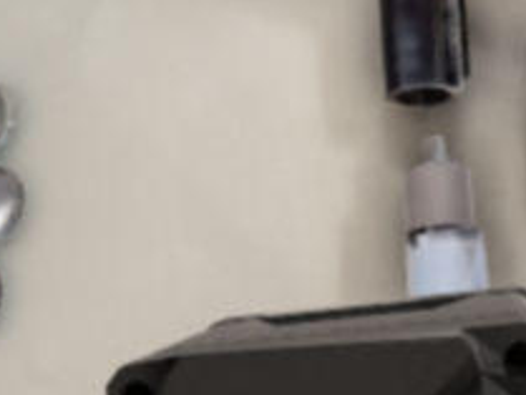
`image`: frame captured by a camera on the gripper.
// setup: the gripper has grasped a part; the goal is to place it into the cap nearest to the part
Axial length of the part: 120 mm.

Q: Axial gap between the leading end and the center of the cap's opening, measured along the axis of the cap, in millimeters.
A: 10.6 mm

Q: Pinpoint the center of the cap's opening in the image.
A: [423, 96]

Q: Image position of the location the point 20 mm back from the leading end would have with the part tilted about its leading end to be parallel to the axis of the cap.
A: [438, 216]

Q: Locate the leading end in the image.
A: [433, 134]

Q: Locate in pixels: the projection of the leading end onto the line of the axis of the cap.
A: [426, 137]

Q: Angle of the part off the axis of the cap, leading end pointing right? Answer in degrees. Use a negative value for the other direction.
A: -1

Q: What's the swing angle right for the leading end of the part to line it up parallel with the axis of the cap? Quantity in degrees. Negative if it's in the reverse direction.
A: 1

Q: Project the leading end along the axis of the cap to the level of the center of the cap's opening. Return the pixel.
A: [430, 93]

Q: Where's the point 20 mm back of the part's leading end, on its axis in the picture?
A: [440, 216]

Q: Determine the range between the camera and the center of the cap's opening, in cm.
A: 19.7 cm
